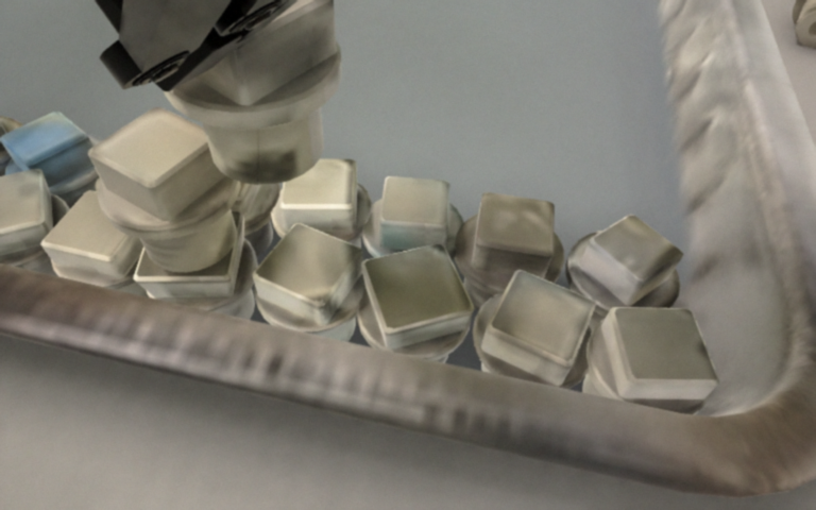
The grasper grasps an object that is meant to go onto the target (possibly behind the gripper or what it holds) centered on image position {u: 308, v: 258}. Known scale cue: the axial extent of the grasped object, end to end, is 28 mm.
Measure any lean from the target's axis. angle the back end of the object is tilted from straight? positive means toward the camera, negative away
+1.8°

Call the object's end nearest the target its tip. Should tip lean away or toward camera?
toward

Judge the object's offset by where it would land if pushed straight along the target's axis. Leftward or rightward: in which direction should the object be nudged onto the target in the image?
Rightward
